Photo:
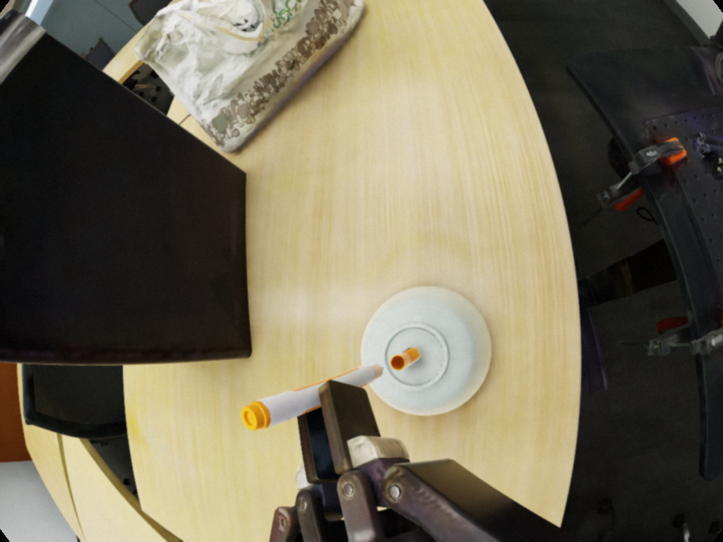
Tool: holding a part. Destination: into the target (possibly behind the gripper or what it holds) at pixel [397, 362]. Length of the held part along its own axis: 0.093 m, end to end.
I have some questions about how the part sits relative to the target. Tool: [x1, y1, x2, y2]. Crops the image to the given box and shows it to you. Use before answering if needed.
[330, 310, 430, 410]
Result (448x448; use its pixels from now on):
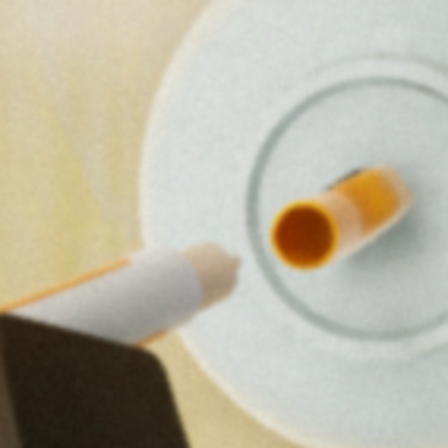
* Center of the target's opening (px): (304, 235)
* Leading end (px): (237, 260)
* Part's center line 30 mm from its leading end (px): (107, 317)
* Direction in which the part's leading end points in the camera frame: [0.53, 0.06, 0.85]
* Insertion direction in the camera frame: [0.35, 0.19, 0.92]
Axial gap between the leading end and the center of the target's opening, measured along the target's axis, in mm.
Unclear when looking along the axis: probably 22 to 44 mm. A look from the side would settle it.
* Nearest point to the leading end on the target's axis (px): (253, 256)
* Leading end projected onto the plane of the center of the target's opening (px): (290, 239)
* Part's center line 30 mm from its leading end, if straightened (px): (157, 291)
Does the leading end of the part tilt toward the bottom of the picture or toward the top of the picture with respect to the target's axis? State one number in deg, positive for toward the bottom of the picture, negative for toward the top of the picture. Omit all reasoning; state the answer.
-7
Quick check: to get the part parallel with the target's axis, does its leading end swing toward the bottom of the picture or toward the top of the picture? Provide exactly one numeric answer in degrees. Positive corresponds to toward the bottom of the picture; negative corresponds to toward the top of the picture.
7
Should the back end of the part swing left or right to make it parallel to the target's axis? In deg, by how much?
Right, 12°
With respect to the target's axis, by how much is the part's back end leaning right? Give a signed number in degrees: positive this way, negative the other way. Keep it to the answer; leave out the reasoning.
-12
